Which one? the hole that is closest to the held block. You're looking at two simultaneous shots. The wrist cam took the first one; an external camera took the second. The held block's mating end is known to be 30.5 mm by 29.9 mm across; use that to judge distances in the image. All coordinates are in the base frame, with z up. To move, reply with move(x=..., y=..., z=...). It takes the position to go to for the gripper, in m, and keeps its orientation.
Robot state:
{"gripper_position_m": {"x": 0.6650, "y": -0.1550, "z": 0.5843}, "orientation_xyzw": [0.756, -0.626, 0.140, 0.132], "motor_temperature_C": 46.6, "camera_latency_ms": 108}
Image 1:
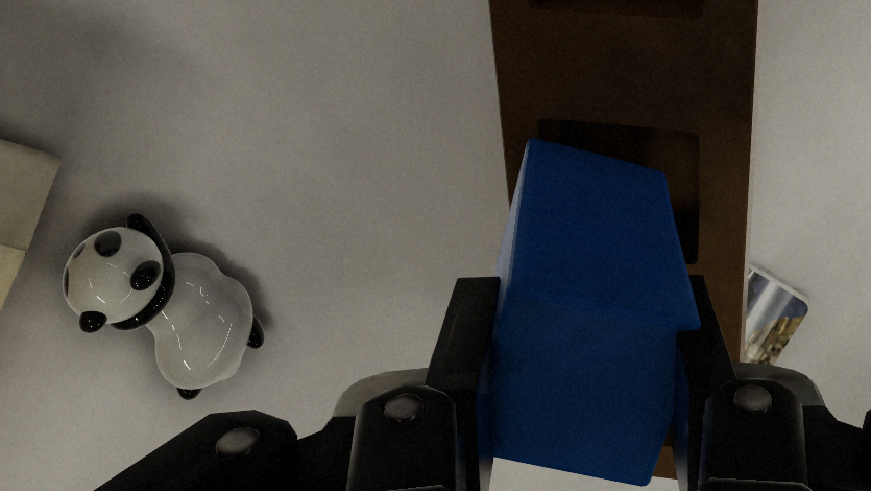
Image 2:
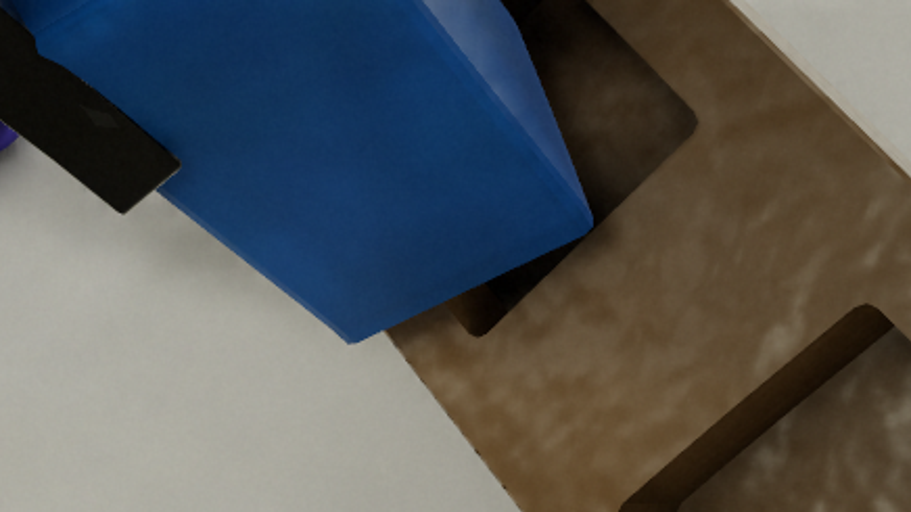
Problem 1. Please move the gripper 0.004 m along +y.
move(x=0.6650, y=-0.1510, z=0.5843)
